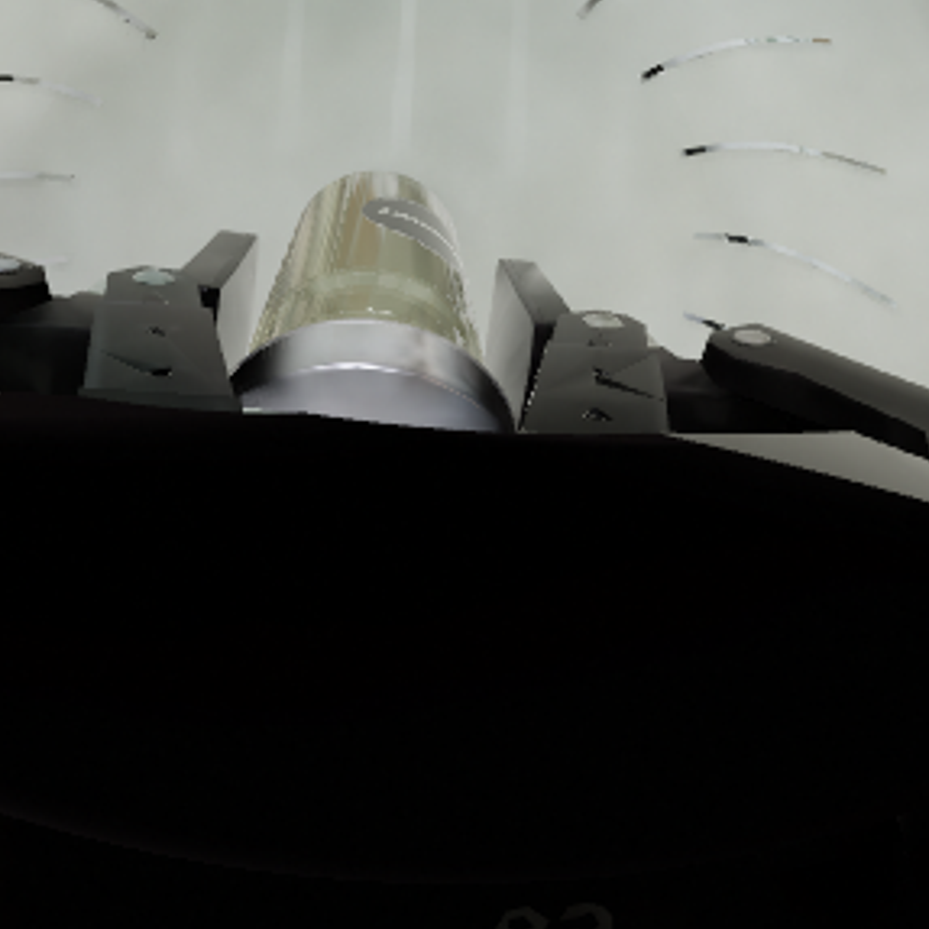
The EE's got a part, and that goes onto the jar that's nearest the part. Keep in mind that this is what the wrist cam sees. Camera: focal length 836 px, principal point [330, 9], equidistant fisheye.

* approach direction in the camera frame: [0.08, -0.05, 1.00]

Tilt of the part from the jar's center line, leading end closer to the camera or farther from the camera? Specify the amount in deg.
closer, 1°

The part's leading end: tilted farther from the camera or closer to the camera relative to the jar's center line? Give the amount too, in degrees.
closer, 1°

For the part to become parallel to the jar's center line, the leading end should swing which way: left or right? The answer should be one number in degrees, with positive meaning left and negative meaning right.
-1
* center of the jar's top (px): [361, 414]

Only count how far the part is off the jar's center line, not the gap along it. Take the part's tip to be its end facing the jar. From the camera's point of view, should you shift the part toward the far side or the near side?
The far side

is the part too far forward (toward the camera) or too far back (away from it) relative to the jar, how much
too far forward, 4.5 mm
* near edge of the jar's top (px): [370, 309]
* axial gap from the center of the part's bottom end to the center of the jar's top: 19.1 mm
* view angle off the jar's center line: 30°
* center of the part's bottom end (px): [360, 453]
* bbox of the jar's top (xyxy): [245, 310, 478, 504]
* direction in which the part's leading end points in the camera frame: [0.06, -0.06, 1.00]
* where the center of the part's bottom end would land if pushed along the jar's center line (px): [365, 391]
